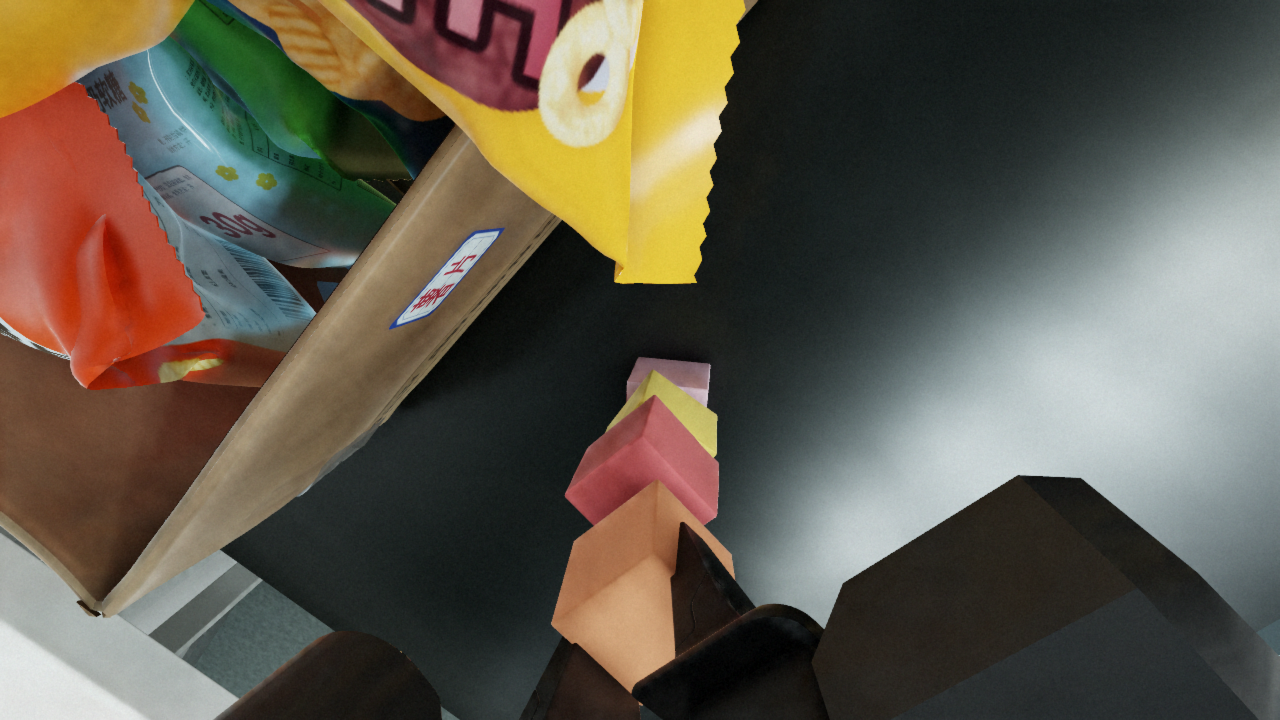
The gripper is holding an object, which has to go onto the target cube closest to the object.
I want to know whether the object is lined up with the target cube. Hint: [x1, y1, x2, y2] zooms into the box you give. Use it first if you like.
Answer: [490, 340, 800, 650]
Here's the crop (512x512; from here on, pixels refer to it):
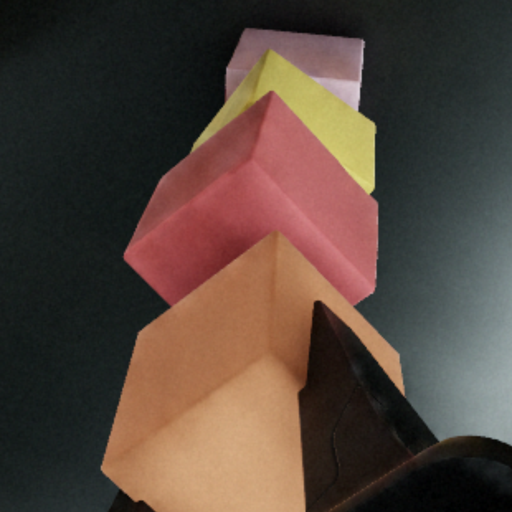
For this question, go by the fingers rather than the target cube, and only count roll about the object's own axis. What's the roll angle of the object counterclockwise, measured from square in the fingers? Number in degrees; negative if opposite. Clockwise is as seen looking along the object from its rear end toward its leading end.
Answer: 0
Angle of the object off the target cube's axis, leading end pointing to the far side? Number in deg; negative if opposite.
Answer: 1
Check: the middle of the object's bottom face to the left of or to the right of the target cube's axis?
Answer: right
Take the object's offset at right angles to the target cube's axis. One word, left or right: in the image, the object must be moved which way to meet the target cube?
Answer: left
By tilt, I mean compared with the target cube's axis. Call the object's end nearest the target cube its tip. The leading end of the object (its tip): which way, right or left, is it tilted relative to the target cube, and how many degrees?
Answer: Left, 4°
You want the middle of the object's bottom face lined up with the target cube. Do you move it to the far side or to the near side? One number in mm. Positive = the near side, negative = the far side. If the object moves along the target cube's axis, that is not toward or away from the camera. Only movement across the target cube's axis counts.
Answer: 7.2
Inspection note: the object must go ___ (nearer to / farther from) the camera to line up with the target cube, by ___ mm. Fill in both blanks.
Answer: Nearer to, 7.2 mm
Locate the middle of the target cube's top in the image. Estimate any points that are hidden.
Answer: [246, 275]
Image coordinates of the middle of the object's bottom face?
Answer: [268, 342]
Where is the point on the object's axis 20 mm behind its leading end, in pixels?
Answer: [263, 416]
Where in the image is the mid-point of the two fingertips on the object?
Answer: [255, 376]
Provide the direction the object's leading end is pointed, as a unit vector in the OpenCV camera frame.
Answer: [0.06, -0.32, 0.95]
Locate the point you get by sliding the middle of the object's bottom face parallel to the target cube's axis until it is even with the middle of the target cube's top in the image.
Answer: [273, 313]
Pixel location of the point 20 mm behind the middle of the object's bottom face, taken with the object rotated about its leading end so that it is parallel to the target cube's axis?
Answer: [253, 416]
